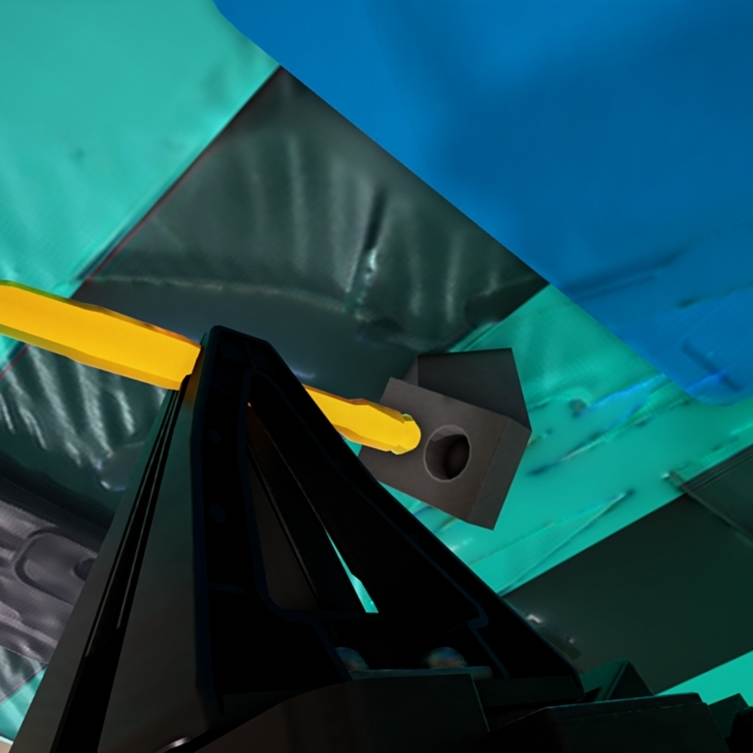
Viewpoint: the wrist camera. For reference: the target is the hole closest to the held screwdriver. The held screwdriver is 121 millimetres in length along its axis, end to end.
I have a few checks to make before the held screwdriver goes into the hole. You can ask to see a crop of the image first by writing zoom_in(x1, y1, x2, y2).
zoom_in(290, 310, 550, 570)
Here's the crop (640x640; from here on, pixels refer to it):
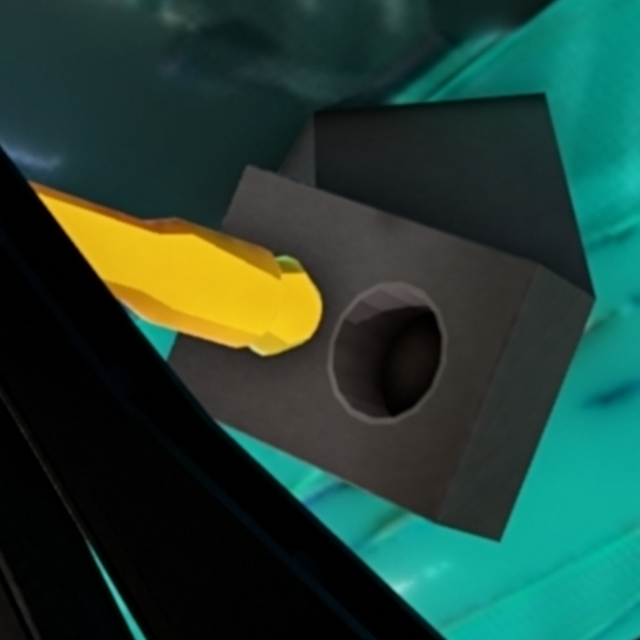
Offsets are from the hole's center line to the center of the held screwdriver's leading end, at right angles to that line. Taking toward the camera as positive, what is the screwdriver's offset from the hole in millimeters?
-4.6 mm
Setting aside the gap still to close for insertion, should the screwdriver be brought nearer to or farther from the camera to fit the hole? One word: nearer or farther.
nearer
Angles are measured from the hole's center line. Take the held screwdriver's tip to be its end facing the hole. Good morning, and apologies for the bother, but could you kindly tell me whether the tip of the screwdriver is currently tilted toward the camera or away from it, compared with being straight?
Toward
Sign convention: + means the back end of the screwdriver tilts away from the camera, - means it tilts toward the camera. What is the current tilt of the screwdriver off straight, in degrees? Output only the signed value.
+13
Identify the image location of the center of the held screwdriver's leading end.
[300, 313]
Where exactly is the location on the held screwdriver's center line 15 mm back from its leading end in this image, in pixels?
[185, 276]
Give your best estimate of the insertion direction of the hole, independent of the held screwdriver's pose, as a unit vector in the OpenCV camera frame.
[0.54, 0.29, 0.79]
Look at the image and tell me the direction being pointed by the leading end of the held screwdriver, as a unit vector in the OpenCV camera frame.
[0.72, 0.27, 0.64]
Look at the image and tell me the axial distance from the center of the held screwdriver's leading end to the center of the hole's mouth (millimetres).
9.6
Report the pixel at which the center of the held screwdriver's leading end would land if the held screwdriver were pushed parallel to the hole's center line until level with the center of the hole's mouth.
[349, 334]
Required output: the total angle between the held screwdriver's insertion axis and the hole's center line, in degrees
14
